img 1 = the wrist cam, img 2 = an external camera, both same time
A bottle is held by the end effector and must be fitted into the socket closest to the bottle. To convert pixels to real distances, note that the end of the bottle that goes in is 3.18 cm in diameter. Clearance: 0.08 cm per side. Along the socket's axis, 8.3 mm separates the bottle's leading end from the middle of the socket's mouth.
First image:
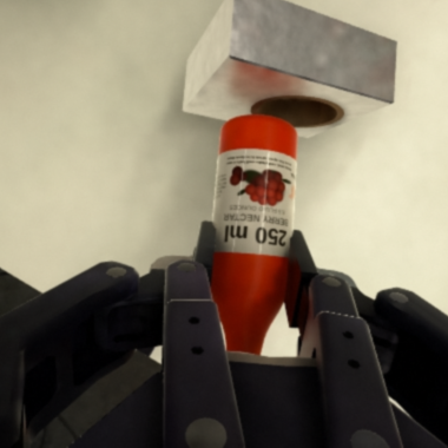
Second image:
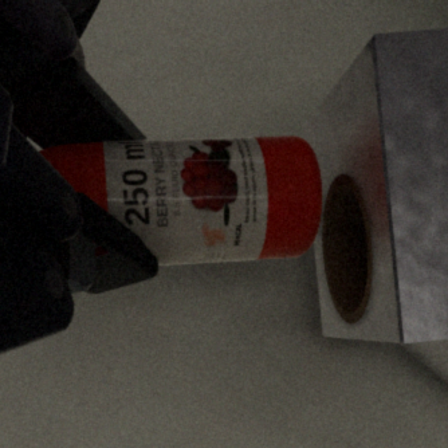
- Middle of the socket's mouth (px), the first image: (296, 113)
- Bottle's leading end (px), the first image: (259, 127)
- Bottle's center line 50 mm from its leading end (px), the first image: (251, 248)
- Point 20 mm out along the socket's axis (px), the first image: (293, 159)
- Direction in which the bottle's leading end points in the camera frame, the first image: [0.07, -0.98, 0.17]
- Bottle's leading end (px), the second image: (304, 197)
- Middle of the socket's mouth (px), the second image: (344, 249)
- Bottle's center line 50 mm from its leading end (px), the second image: (118, 206)
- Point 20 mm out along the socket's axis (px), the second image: (269, 256)
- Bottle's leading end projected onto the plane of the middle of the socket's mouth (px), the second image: (335, 194)
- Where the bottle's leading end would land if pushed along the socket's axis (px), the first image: (260, 107)
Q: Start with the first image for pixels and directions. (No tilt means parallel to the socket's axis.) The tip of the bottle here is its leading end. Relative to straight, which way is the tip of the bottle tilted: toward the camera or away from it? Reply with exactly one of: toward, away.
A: away
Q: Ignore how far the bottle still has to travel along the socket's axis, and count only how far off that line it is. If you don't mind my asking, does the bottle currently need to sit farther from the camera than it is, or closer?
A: farther
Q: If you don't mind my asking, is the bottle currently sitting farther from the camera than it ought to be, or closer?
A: closer
